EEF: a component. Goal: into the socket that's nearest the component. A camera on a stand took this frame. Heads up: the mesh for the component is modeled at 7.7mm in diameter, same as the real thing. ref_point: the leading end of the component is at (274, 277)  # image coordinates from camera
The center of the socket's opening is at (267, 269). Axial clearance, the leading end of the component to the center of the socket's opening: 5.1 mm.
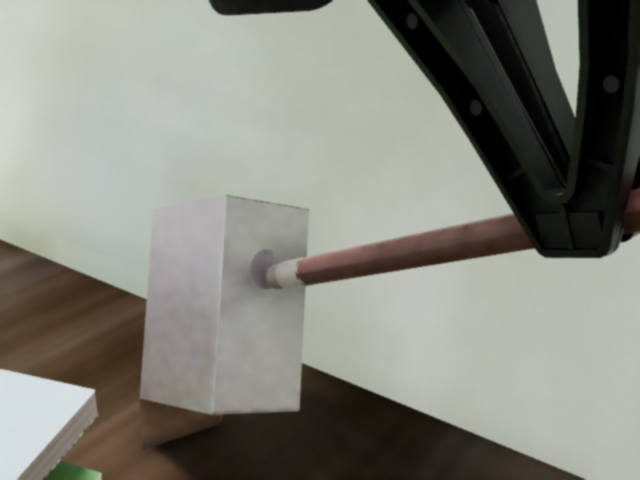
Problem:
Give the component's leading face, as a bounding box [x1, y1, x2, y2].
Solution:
[264, 265, 284, 289]
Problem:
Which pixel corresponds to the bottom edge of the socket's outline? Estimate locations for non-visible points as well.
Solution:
(268, 289)
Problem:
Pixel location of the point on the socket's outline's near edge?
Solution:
(250, 270)
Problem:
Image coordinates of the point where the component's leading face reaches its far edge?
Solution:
(284, 276)
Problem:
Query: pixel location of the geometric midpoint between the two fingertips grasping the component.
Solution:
(581, 236)
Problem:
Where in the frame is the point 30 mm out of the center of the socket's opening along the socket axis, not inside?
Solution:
(334, 265)
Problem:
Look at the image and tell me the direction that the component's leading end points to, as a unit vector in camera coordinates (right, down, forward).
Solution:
[-0.61, 0.14, 0.78]
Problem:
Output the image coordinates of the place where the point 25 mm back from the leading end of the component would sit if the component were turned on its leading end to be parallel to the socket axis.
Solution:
(331, 275)
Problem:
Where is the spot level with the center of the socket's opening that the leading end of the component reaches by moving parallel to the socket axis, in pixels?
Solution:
(264, 277)
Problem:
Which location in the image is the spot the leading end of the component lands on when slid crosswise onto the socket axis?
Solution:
(277, 268)
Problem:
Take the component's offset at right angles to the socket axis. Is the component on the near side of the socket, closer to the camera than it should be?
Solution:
Yes
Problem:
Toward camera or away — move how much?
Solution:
1 mm away from the camera.
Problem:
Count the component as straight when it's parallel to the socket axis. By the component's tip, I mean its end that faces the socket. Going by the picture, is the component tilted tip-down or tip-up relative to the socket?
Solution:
tip-down
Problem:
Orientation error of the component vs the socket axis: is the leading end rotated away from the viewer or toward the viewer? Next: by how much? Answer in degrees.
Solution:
0°
